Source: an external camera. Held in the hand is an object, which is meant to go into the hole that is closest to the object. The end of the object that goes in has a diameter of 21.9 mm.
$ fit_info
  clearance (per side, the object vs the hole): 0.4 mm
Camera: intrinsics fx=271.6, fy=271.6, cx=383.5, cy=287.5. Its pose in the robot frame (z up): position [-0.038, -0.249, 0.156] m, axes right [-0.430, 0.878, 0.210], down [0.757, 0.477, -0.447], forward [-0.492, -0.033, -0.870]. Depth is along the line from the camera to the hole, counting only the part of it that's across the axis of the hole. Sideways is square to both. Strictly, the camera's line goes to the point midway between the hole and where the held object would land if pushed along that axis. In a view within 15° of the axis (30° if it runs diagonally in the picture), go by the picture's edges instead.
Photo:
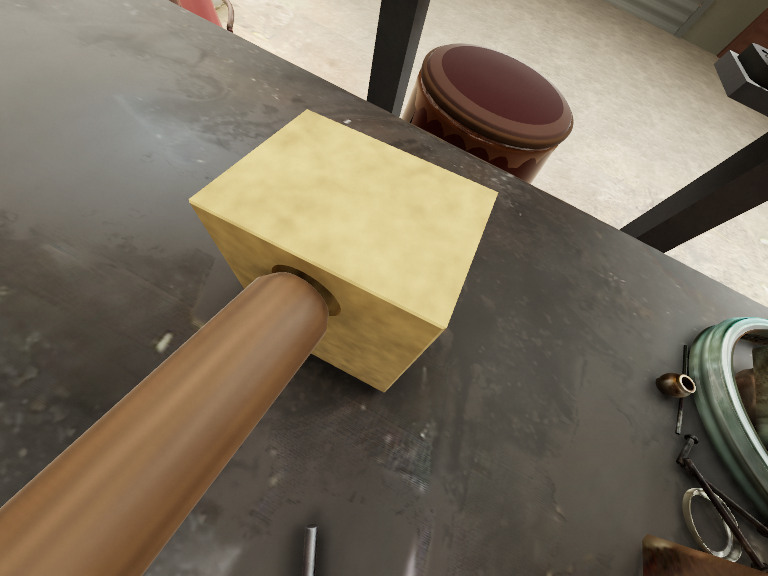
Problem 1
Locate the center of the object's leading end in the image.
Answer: [302, 296]
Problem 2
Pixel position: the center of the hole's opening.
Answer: [306, 292]
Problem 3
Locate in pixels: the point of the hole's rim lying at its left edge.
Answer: [271, 268]
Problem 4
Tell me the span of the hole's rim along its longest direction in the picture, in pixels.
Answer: 82 px
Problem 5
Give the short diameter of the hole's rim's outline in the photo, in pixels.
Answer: 28 px
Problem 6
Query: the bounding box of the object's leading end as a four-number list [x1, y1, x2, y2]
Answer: [273, 268, 331, 319]
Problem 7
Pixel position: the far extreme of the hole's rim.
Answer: [298, 302]
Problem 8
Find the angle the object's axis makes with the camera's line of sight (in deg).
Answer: 64 degrees
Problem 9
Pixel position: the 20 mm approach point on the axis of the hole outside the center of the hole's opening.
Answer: [261, 353]
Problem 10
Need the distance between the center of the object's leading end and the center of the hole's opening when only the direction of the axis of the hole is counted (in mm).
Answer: 3 mm
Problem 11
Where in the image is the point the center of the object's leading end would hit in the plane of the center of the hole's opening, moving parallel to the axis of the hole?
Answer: [309, 286]
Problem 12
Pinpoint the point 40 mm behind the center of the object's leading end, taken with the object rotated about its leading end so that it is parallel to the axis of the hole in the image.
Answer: [183, 454]
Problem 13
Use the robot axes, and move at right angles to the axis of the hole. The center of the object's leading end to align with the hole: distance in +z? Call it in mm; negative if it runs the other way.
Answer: -5
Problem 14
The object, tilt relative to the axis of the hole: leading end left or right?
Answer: Right
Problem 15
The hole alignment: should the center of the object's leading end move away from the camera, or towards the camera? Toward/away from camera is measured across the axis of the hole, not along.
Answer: Away
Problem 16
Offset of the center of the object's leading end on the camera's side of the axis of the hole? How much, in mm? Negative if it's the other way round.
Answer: 5
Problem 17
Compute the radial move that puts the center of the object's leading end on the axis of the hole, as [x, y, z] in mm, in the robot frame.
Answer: [0.0, -1.1, -4.9]
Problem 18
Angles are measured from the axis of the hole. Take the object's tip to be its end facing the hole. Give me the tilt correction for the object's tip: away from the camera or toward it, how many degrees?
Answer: Toward the camera, 7°
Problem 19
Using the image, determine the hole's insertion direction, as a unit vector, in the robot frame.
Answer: [-1.00, 0.00, 0.00]
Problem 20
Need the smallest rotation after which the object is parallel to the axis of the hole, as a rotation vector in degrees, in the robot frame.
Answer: [0, 8, 3]
